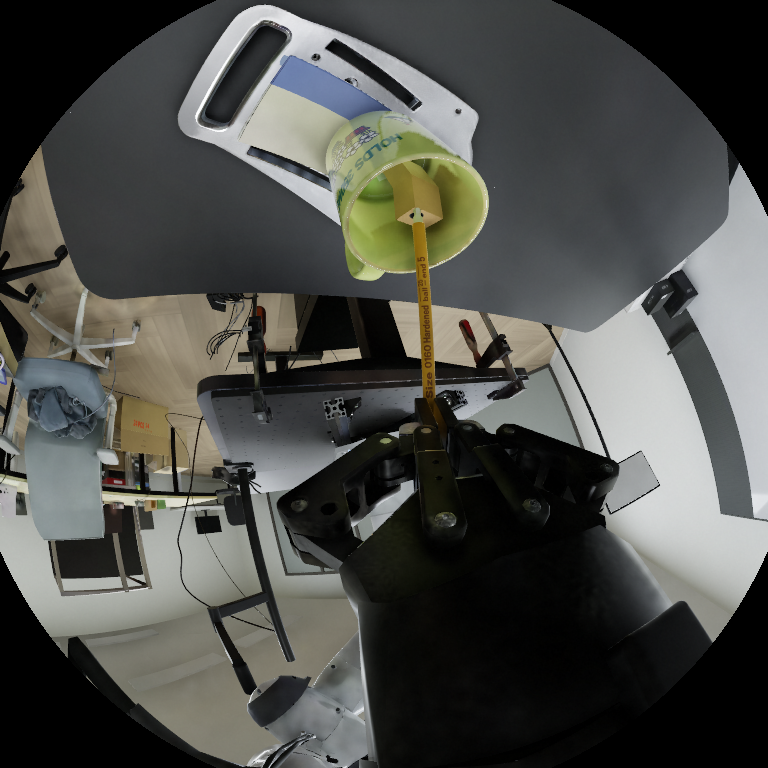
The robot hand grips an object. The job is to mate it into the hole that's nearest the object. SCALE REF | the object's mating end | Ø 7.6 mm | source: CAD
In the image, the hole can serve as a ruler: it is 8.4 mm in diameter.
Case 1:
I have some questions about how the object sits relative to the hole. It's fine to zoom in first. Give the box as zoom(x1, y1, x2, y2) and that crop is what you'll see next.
zoom(370, 170, 470, 270)
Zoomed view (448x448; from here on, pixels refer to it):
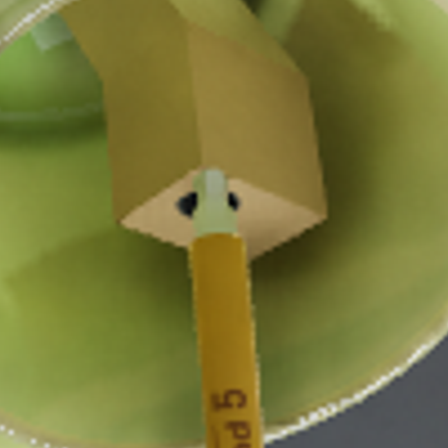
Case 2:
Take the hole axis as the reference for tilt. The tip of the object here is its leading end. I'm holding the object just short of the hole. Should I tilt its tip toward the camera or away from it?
Away from the camera.
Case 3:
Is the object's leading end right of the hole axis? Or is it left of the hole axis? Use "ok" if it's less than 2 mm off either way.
ok
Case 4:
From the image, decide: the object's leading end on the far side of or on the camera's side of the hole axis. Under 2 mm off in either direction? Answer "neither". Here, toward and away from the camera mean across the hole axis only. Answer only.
Camera's side
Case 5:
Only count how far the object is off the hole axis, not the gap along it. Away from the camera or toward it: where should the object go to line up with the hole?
Away from it
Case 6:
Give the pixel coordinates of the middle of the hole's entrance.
(208, 204)
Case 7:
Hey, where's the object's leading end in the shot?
(210, 173)
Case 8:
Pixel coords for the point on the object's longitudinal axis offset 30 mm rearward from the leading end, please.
(228, 367)
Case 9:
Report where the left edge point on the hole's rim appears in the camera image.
(180, 207)
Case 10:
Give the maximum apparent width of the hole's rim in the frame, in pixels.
58 px
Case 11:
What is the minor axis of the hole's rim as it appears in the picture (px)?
29 px
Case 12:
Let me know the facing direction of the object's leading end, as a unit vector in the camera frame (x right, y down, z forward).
[-0.06, -0.99, -0.12]
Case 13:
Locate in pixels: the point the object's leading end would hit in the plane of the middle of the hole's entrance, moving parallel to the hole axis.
(208, 162)
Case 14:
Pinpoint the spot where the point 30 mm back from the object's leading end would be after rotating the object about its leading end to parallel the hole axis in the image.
(229, 359)
